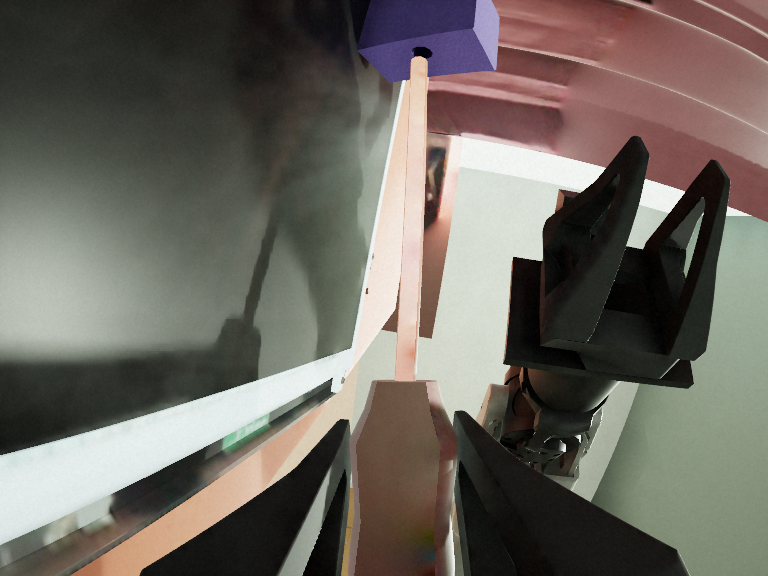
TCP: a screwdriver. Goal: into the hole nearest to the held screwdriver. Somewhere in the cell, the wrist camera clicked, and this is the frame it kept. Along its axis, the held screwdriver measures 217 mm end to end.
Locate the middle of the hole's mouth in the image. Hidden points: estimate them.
(421, 52)

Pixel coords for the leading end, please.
(419, 61)

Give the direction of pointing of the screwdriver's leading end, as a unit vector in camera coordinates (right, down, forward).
[0.04, -0.98, 0.18]

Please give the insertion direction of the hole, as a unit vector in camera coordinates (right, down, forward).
[0.17, -0.98, 0.03]

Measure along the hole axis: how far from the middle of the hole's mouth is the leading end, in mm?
7.0 mm

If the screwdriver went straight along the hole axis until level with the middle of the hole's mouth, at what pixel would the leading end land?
(421, 47)

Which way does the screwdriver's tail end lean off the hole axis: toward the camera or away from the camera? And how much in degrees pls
Toward, 9 deg

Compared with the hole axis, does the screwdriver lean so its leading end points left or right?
Left

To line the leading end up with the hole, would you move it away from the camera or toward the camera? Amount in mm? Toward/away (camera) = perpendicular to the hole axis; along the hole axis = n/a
Away, 3.5 mm
